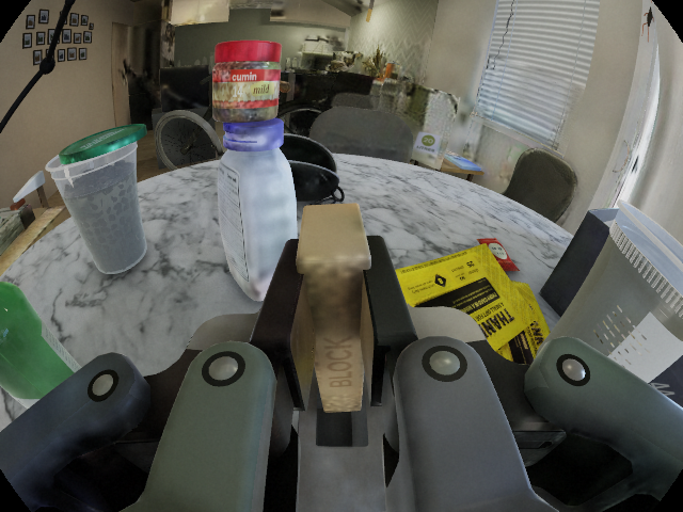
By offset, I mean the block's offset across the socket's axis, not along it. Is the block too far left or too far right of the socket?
left
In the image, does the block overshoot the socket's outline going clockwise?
No.
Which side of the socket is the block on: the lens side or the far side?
the far side
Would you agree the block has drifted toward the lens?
No
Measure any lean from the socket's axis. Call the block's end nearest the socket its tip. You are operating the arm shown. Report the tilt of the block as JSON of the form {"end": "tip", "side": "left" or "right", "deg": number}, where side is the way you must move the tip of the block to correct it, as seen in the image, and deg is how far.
{"end": "tip", "side": "left", "deg": 9}
